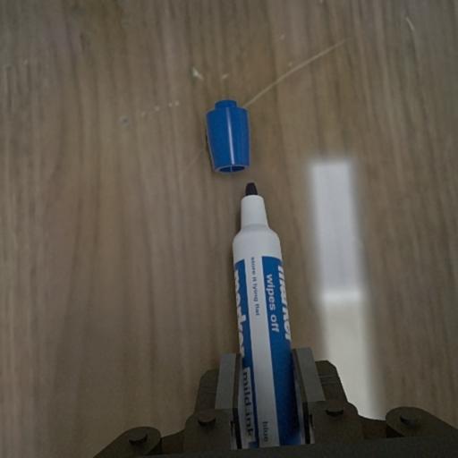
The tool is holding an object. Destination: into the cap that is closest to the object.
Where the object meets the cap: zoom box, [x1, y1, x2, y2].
[200, 120, 330, 250]
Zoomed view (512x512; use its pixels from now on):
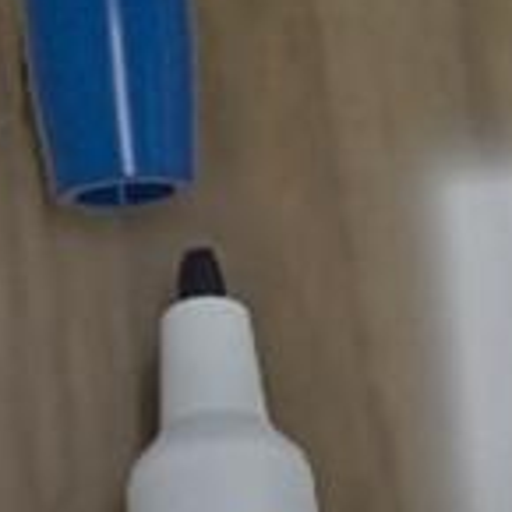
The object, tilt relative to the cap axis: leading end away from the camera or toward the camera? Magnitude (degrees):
away, 18°
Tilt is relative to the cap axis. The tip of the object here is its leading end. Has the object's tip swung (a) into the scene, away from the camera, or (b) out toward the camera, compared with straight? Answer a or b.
a
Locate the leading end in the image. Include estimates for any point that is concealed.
(192, 243)
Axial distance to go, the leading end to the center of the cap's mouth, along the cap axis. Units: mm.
7.0 mm
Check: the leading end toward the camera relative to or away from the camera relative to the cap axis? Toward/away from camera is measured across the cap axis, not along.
toward
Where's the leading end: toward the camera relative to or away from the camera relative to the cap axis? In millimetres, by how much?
toward, 5.3 mm
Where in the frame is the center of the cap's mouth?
(125, 194)
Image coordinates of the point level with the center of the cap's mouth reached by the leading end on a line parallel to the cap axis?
(185, 177)
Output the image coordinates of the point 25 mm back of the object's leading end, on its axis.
(212, 467)
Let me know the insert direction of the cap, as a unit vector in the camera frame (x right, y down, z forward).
[-0.10, -0.99, 0.11]
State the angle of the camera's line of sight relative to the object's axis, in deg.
61°
